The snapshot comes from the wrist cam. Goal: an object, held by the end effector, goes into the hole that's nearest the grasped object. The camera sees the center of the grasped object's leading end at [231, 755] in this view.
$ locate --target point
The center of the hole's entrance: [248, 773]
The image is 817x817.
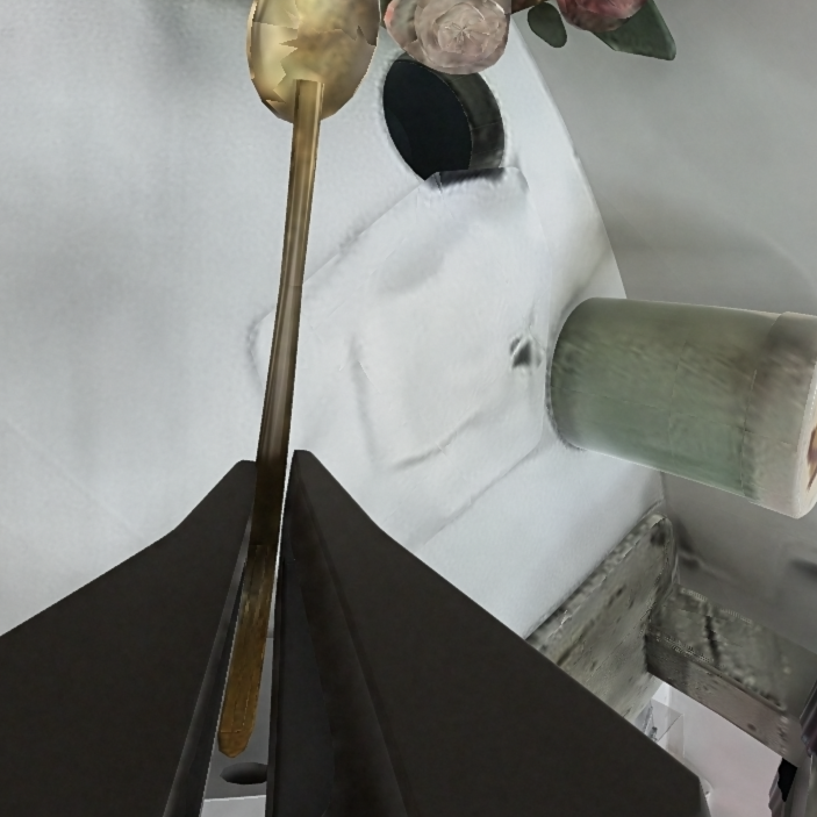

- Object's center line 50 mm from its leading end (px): [257, 575]
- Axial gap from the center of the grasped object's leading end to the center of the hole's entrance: 5 mm
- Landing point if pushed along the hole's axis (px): [228, 770]
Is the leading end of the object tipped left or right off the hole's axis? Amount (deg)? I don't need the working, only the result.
0°
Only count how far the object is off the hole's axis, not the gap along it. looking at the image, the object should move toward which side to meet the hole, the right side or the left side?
the right side
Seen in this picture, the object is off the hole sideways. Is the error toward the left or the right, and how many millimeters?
Toward the left, 4 mm
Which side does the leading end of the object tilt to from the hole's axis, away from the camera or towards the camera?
Away
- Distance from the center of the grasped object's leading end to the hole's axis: 4 mm
